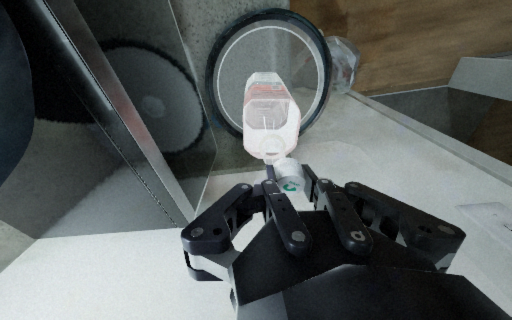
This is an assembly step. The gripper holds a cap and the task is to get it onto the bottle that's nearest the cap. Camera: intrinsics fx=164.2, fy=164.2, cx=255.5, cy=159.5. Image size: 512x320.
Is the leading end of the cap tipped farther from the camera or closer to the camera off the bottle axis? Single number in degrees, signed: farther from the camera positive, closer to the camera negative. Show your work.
If it were straight, the cap would be seen about 40° from end-on
It's seen about 46° from end-on
Its rear end leans 46 - 40 = 6° farther from the camera, so its leading end points closer to the camera
=> -6
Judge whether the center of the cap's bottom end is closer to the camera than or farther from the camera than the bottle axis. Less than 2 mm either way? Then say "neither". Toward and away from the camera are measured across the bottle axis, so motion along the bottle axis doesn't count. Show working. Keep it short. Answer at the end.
Leading end at [285, 168], bottle at [274, 157]
Gap along the axis ≈ 13.1 mm
Pushed straight on, it lands at [284, 161]
Its miss has a component of 5.8 px farther from the camera
Scale that way ≈ 0.74 px/mm
Offset = 5.8 / 0.74 = 7.8 mm
=> farther
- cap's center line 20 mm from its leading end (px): [288, 183]
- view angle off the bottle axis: 35°
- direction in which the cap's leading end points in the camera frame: [0.00, -0.67, 0.74]
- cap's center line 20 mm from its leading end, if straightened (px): [288, 182]
